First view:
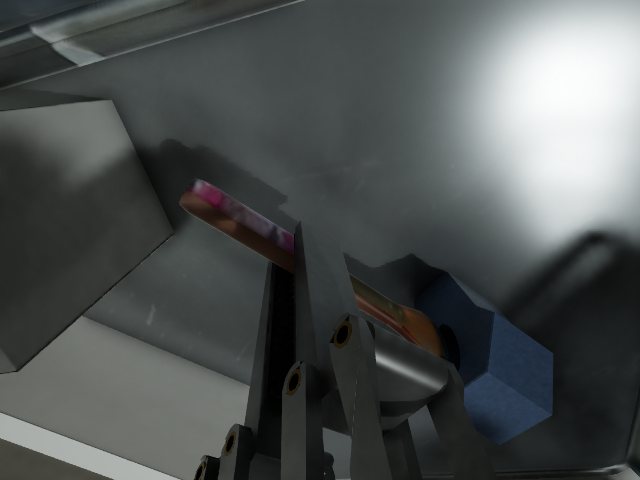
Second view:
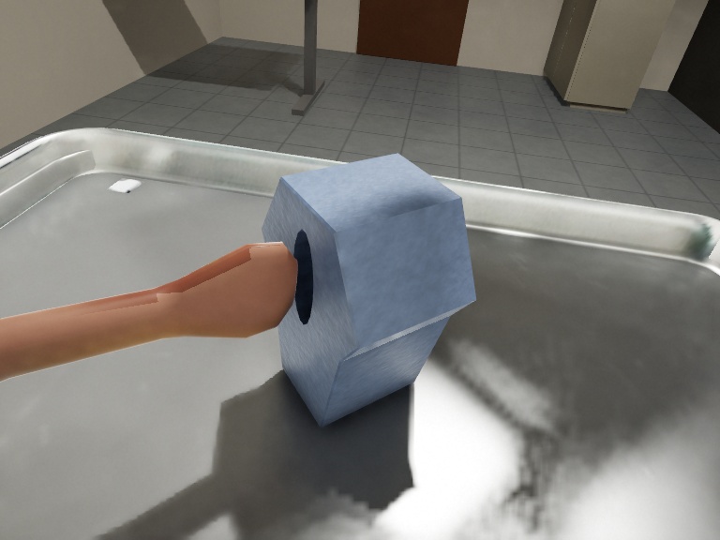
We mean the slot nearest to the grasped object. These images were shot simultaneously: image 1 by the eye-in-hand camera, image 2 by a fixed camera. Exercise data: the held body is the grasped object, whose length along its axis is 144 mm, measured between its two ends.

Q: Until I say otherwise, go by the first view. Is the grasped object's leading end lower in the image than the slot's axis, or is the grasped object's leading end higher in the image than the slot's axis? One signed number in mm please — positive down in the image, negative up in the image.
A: 0.4
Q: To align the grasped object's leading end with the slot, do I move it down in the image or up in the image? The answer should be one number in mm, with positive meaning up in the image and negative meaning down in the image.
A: 0.4
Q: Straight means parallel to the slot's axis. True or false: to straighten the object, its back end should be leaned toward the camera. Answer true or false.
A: false
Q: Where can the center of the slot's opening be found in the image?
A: [447, 347]
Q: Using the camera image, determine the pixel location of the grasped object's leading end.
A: [443, 345]
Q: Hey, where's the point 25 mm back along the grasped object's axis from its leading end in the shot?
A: [407, 323]
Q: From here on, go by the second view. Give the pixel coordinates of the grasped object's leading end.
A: [294, 283]
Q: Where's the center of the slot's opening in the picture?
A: [302, 280]
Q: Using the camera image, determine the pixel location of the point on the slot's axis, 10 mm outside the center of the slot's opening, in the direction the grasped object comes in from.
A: [271, 290]
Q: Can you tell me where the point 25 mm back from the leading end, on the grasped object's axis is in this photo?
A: [208, 303]
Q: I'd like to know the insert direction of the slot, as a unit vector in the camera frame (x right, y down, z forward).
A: [0.84, -0.27, 0.47]
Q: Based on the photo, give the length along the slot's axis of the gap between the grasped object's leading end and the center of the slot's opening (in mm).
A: 3.0
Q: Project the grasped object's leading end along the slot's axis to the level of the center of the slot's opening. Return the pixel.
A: [303, 280]
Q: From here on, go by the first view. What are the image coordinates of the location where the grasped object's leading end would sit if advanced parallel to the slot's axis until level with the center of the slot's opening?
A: [447, 348]
